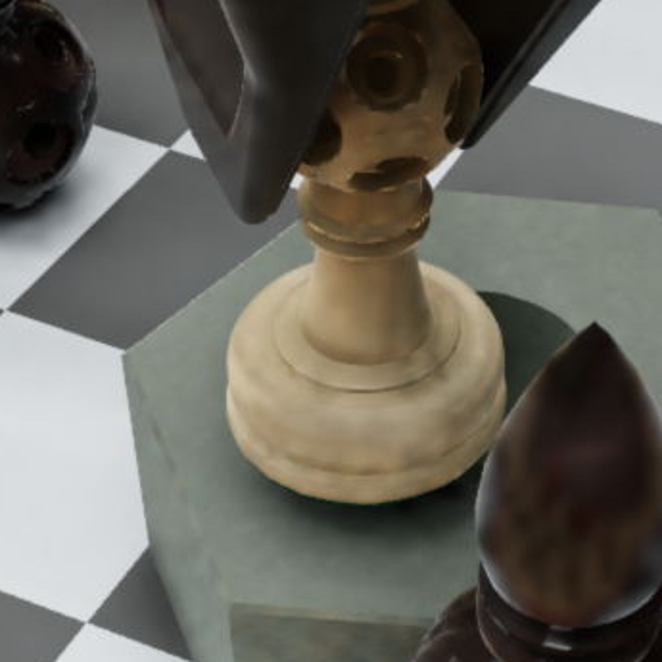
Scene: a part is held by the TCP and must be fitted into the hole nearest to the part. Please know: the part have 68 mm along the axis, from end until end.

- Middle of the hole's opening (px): (468, 381)
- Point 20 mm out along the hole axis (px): (471, 243)
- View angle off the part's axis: 44°
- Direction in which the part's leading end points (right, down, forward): [-0.10, 0.77, 0.62]
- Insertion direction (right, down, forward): [-0.10, 0.77, 0.63]
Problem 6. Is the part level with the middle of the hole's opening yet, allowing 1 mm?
No
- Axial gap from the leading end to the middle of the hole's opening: 5 mm
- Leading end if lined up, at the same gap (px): (469, 351)
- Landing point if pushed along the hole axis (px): (370, 437)
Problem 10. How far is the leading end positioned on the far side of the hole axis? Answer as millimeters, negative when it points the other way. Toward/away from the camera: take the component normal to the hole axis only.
-8
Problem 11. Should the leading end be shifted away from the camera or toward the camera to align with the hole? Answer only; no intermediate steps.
Away
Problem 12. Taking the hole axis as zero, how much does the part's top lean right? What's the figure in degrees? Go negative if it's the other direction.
0
